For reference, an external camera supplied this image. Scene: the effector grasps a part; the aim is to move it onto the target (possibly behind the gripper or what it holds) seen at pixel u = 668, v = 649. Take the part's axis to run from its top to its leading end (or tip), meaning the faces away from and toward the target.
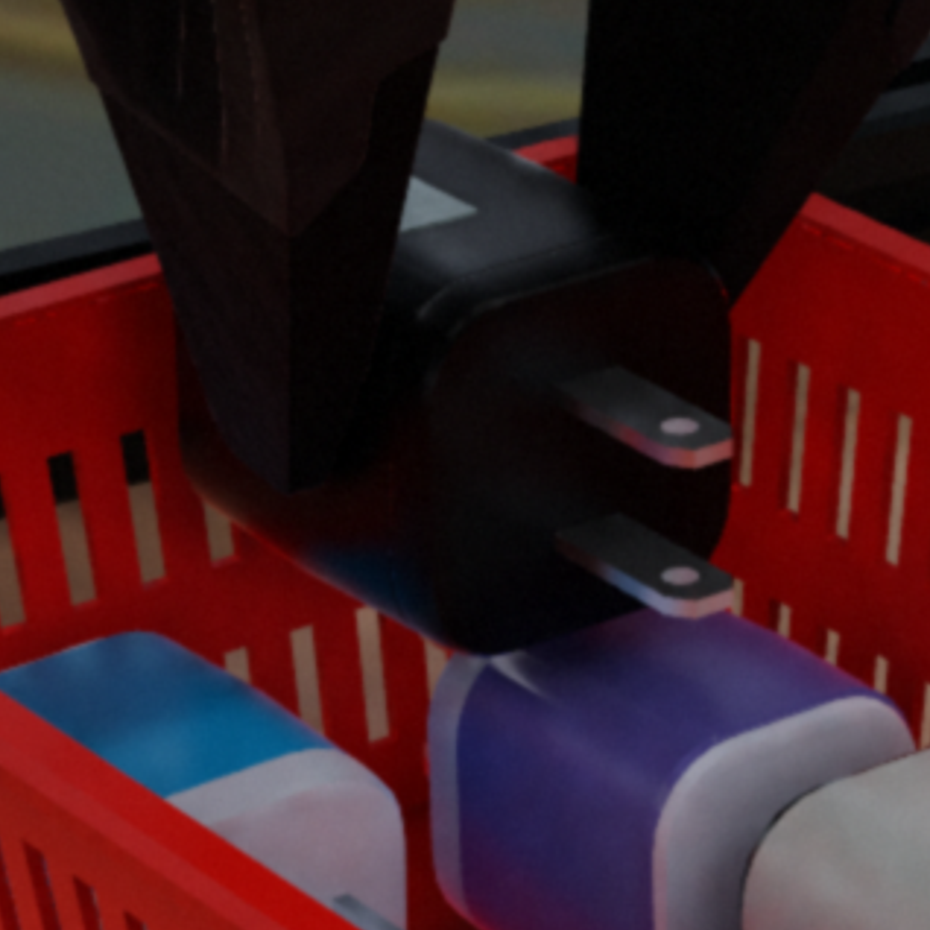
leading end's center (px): (452, 562)
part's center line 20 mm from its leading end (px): (448, 338)
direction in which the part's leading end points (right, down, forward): [0.00, 0.91, 0.41]
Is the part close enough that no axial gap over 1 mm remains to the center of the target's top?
no
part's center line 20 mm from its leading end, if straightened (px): (444, 337)
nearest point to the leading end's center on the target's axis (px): (667, 615)
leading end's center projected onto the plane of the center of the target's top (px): (453, 596)
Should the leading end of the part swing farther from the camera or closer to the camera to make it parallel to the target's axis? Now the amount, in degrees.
0°
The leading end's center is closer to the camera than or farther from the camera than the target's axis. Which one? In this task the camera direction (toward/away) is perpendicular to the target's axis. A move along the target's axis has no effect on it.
farther
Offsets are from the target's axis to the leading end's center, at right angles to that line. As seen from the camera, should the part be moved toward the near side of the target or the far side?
near
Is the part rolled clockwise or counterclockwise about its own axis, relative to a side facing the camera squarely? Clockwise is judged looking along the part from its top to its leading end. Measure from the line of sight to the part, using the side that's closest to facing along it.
counterclockwise
